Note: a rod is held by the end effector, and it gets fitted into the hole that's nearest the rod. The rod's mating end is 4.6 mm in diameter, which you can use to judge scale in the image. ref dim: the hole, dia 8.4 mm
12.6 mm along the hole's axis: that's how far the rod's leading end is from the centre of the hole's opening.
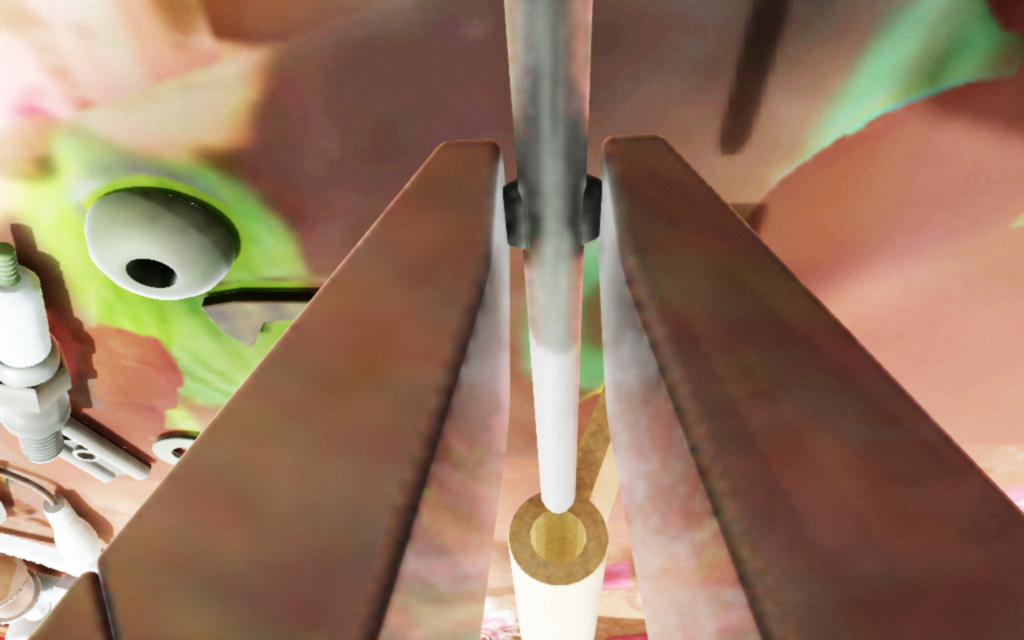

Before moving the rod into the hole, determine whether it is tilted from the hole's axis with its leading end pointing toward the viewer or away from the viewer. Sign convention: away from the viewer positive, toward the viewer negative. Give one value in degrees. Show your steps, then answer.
Leading end at (558, 504)
50 mm back along its center line: (554, 330)
If it were straight, that would be at (559, 293)
The difference has a component of 36.0 px toward the viewer
At about 9.4 px/mm, that's 36.0 / 9.4 = 3.8 mm
Its tail end leans asin(3.8 / 50) = 4° that way, so its leading end points away from the viewer
So: 4
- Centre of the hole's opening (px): (558, 536)
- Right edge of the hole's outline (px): (586, 536)
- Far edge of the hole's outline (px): (558, 509)
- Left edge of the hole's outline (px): (530, 535)
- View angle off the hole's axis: 20 deg
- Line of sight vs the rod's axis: 17 deg
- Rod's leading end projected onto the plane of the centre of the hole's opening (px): (558, 535)
